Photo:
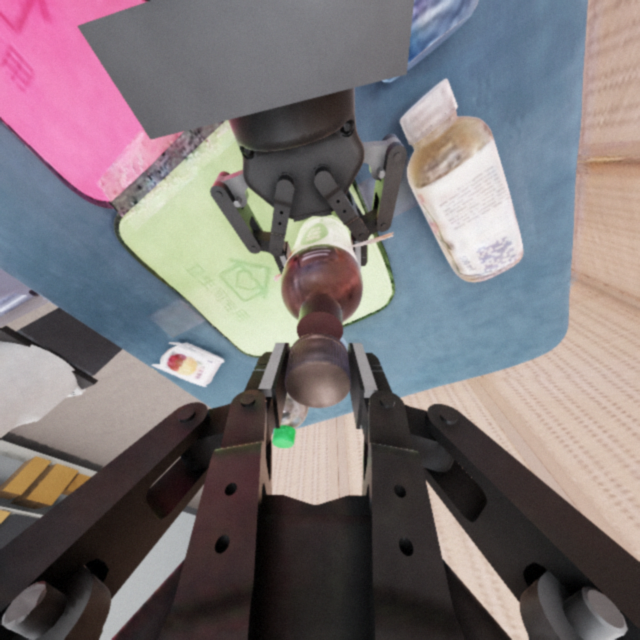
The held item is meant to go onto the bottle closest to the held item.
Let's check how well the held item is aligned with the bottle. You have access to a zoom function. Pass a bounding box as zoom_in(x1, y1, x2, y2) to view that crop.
zoom_in(260, 280, 390, 410)
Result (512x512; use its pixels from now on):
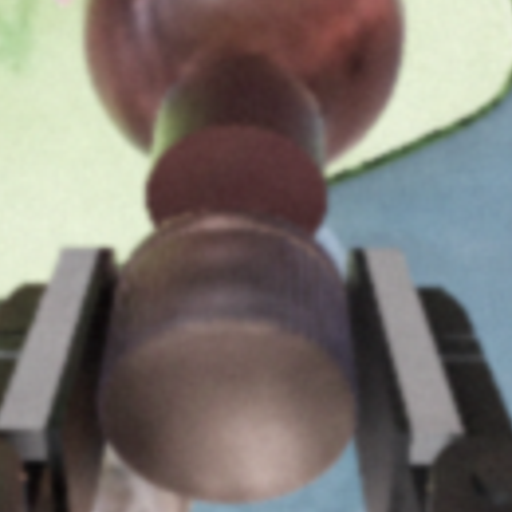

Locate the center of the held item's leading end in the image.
x=230, y=301

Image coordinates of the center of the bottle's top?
x=236, y=202

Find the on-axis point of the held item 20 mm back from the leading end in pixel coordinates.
x=228, y=405

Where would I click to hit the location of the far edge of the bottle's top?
x=233, y=269

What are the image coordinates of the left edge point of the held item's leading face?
x=115, y=297

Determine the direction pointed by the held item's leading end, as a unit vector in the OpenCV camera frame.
[0.01, -0.49, 0.87]

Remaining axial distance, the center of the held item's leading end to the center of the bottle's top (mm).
13.8 mm

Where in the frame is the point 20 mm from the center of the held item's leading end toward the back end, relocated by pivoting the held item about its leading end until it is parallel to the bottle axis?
x=226, y=418

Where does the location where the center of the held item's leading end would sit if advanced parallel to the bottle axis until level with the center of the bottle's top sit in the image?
x=233, y=236

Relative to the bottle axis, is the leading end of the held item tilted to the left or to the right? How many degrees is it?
Left, 1 degree

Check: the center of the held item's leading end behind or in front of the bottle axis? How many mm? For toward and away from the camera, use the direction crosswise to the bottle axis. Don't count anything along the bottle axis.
Behind, 7.0 mm

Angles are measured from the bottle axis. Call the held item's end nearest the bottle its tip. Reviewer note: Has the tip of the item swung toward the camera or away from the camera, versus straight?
The tip has swung 7° away from the camera.
